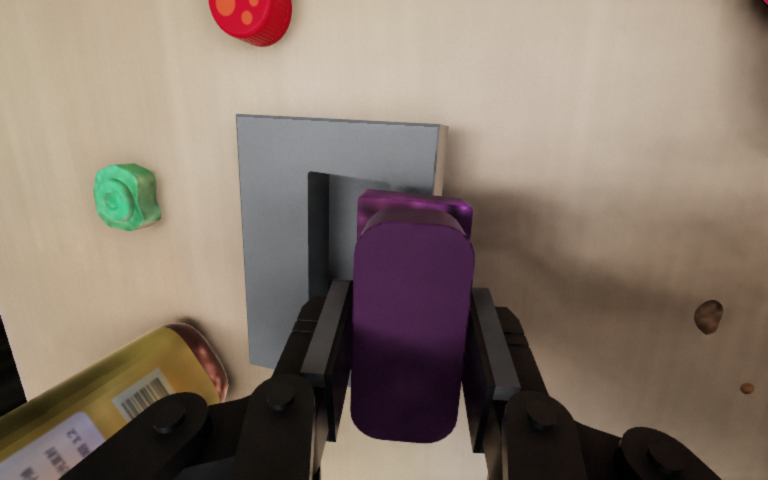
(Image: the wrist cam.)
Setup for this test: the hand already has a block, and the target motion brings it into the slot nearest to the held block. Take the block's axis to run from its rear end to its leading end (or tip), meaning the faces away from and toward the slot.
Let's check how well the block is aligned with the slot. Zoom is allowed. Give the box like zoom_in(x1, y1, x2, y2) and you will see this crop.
zoom_in(170, 0, 640, 470)
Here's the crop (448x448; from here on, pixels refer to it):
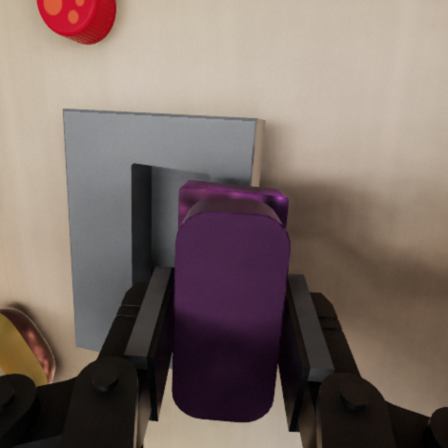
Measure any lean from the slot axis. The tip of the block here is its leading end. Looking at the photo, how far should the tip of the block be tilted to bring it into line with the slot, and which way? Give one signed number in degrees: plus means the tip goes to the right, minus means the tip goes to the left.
11°
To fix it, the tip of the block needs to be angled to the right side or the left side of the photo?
It needs to be angled to the right side.
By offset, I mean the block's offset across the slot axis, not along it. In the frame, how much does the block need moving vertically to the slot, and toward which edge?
2.7 mm, toward the top edge
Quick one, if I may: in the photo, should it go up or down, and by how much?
Up, 2.7 mm
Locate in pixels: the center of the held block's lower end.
(227, 274)
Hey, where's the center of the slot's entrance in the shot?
(167, 247)
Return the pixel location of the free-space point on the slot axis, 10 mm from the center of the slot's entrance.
(158, 255)
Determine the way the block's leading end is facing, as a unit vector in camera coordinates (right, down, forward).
[0.07, -0.26, 0.96]
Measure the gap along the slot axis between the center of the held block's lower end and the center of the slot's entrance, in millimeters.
15.6
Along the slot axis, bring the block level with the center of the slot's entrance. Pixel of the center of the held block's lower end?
(235, 259)
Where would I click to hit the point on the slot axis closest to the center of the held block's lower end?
(152, 260)
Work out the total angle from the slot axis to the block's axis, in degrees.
11
